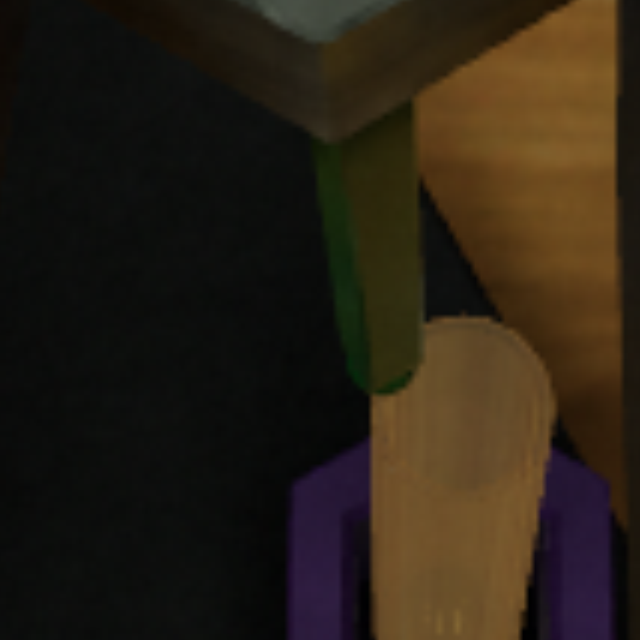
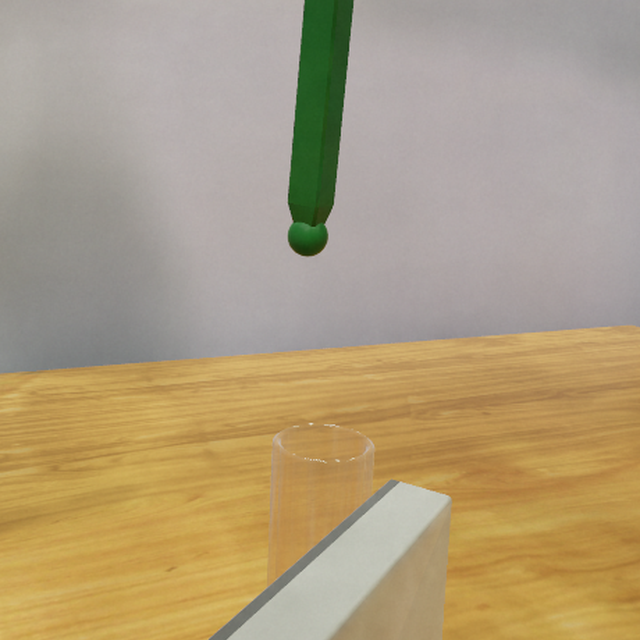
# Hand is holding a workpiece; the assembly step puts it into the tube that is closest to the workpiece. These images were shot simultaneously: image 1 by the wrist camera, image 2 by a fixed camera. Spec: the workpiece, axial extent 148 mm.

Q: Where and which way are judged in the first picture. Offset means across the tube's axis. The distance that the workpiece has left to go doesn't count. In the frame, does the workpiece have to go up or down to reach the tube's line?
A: It has to go up in the frame.

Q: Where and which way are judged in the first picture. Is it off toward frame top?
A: No

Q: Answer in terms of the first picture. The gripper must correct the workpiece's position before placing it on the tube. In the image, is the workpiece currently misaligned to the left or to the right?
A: To the left

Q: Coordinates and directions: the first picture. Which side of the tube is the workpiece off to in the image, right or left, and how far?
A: Left, 5.4 mm

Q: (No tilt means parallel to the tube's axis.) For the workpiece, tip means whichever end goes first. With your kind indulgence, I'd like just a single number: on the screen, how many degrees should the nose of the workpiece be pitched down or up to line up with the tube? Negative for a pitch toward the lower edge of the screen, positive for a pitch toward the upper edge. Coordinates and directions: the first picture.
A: -6°

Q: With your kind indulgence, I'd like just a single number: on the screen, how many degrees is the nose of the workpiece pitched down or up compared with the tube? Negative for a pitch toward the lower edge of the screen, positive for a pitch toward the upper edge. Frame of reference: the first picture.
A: +6°

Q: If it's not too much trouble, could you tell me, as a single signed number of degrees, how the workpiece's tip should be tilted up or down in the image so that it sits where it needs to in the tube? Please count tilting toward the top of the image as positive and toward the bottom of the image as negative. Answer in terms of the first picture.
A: -6°
